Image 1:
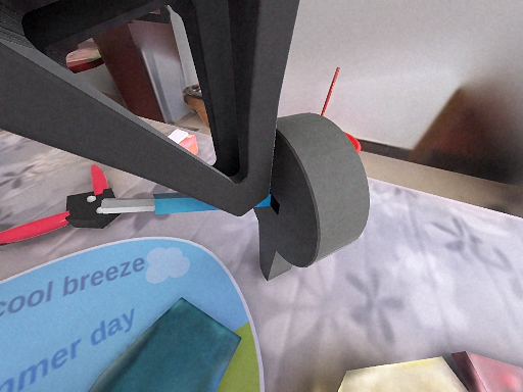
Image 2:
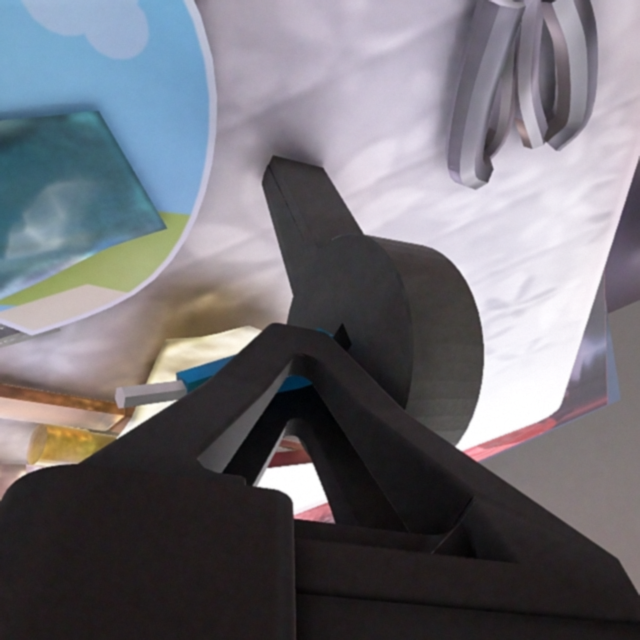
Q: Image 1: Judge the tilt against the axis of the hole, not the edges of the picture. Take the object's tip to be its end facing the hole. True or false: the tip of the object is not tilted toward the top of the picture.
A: True

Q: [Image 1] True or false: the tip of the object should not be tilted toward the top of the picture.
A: False

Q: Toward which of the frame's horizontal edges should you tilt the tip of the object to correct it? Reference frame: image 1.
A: Toward the top edge

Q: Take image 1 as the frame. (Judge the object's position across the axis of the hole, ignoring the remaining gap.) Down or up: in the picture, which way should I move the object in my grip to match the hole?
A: down

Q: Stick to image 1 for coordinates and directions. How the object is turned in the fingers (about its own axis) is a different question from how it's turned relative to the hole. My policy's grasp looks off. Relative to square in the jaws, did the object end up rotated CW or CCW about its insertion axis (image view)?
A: CCW

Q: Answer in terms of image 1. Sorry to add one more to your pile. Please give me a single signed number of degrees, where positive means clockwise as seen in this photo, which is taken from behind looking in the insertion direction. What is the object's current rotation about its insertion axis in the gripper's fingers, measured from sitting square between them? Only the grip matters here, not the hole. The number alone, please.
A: -12.4

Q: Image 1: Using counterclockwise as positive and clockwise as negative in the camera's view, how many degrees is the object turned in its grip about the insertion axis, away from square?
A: +12.4°

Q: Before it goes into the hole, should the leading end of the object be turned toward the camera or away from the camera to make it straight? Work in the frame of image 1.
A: toward

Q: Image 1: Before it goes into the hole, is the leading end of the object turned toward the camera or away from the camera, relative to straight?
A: away

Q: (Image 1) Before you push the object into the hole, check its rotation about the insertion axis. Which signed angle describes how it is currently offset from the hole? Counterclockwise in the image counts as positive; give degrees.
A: +26.5°

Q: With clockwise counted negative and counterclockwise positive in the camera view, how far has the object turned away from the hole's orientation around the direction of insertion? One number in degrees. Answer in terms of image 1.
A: +26.5°

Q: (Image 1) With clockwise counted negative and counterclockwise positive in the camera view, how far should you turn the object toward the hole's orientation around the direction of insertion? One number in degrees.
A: -26.5°

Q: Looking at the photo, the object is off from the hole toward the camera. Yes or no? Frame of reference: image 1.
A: Yes

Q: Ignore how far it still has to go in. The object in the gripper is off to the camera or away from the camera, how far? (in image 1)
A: To the camera, 1 mm.

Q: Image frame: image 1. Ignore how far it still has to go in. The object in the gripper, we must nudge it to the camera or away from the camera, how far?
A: Away from the camera, 1 mm.
